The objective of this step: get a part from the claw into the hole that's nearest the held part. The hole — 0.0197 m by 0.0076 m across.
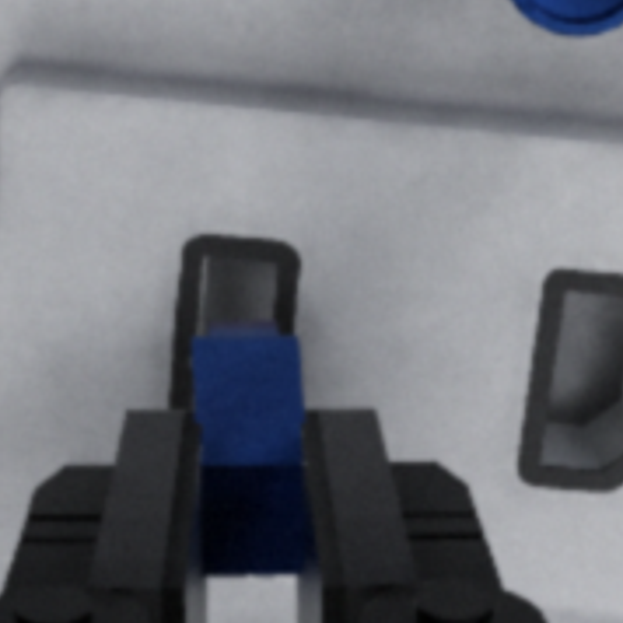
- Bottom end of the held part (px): (244, 409)
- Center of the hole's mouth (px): (232, 351)
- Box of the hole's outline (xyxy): [187, 255, 279, 444]
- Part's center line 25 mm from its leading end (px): (251, 510)
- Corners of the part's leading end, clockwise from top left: (207, 320), (276, 318), (279, 495), (212, 497)
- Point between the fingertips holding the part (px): (252, 546)
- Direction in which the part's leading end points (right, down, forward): [-0.04, -0.25, 0.97]
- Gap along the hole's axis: 8.2 mm
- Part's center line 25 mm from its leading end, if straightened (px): (232, 528)
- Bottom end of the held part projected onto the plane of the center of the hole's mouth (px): (247, 376)
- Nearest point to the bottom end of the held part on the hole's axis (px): (228, 382)

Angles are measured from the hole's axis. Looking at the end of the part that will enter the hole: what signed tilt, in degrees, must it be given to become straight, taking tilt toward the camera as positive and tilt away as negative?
4.0°

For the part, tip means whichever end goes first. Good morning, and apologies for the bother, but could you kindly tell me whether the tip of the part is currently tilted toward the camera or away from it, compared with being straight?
Away

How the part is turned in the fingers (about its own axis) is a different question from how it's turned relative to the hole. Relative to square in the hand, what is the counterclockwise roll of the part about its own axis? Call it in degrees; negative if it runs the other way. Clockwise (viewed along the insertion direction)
+0.8

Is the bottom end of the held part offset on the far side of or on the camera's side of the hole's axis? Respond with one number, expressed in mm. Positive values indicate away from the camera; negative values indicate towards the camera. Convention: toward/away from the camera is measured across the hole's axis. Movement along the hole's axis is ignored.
+2.6

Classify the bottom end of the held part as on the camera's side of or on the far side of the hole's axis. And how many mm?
Far side, 2.6 mm

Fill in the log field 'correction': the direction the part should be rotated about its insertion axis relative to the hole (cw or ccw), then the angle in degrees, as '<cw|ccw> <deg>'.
cw 6.0
